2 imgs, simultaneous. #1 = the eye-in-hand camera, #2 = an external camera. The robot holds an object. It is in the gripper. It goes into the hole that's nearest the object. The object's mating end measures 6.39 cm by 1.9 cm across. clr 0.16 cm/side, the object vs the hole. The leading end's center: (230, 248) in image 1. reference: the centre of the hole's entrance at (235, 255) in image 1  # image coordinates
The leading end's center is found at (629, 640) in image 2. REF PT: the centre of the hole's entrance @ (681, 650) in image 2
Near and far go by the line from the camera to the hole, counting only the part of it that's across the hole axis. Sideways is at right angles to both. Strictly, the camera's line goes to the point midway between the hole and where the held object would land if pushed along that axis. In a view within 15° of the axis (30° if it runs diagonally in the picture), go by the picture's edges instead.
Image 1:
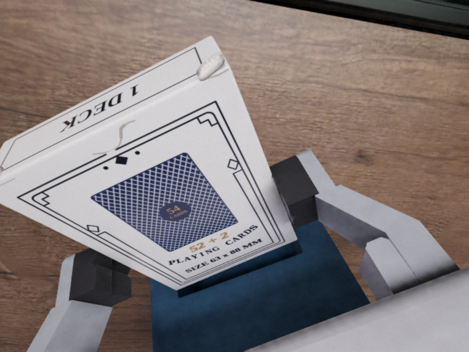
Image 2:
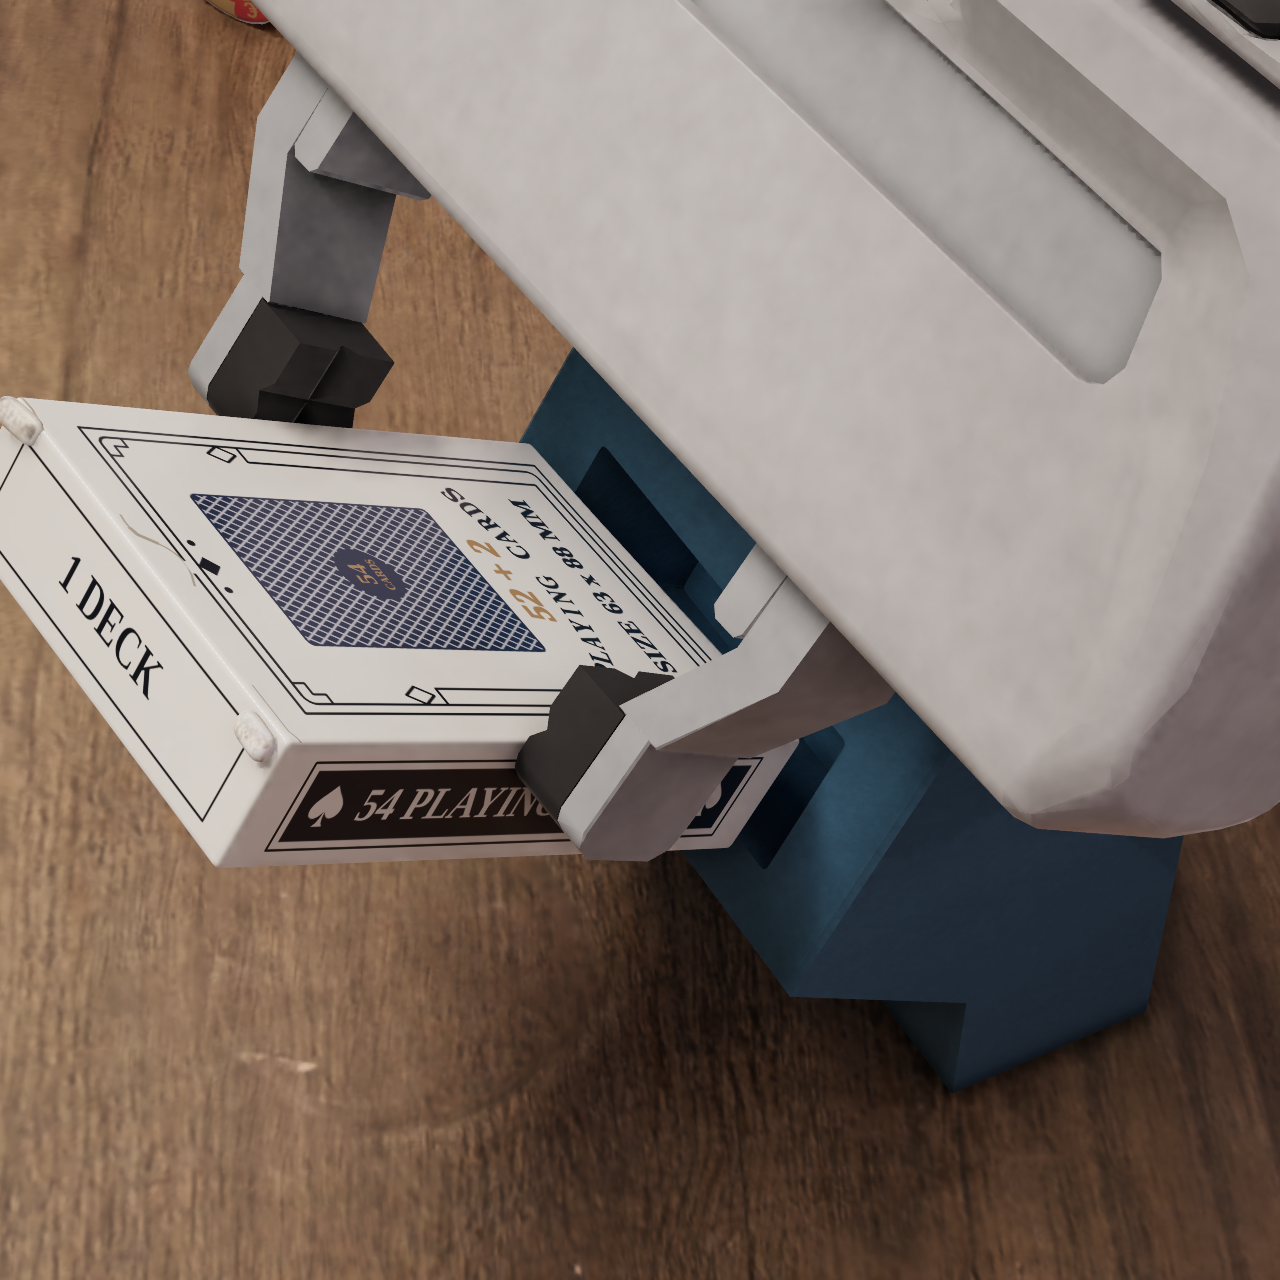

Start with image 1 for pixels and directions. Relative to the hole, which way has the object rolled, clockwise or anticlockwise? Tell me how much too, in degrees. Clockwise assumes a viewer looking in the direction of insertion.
Clockwise, 0.9°
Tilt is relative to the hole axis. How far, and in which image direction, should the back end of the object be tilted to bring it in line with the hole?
7.6° to the right
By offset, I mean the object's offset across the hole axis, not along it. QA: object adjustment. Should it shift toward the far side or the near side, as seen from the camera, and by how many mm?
Far side, 0.6 mm
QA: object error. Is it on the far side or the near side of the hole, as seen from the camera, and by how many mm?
Near side, 0.6 mm
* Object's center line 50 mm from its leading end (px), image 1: (181, 196)
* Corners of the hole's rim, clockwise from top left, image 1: (173, 258), (286, 217), (303, 252), (178, 298)
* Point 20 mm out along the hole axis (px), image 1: (226, 238)
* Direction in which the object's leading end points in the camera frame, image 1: [0.34, 0.58, 0.74]
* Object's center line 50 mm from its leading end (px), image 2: (360, 632)
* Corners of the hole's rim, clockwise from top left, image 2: (603, 443), (847, 743), (764, 871), (531, 566)
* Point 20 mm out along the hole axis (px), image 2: (571, 636)
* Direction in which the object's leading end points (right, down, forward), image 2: [0.67, 0.02, 0.75]
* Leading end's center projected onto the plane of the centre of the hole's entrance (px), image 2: (684, 647)
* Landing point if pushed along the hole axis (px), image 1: (235, 256)
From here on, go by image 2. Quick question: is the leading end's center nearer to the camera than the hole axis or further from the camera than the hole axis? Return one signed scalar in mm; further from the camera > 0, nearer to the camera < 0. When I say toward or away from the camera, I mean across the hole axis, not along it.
-0.6
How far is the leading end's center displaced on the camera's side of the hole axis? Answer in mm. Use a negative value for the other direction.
0.6
